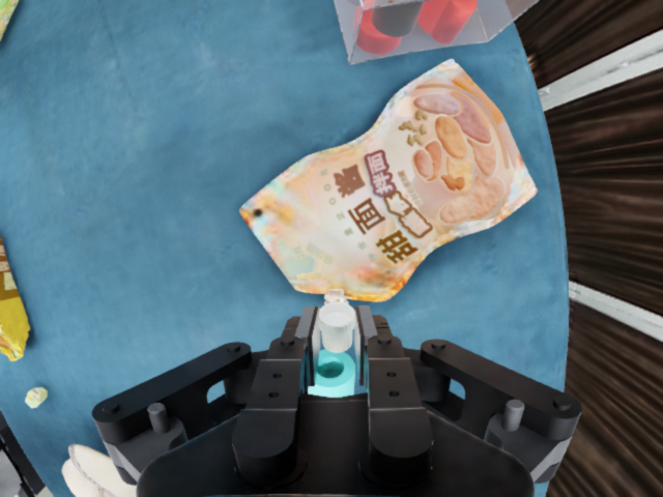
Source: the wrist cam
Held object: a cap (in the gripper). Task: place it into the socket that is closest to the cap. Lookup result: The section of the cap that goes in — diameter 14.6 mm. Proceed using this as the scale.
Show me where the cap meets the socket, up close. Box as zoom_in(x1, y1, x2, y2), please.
zoom_in(290, 300, 400, 410)
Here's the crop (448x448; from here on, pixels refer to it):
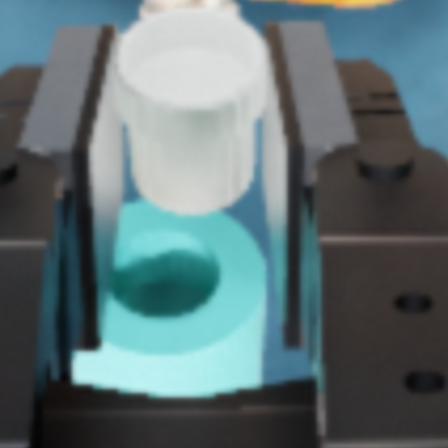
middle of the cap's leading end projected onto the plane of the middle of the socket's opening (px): (193, 289)
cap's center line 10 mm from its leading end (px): (191, 112)
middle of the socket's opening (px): (162, 273)
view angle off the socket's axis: 38 degrees
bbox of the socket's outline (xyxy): [104, 230, 220, 319]
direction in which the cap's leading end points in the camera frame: [0.03, 0.86, 0.52]

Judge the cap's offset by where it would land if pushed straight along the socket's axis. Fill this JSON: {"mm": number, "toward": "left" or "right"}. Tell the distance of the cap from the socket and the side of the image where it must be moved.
{"mm": 4, "toward": "left"}

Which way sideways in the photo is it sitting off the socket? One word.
right

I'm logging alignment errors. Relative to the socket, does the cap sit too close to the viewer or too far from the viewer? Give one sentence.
It sits too close to the viewer.

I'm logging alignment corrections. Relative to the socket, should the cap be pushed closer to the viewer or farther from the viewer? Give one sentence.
It should be pushed farther from the viewer.
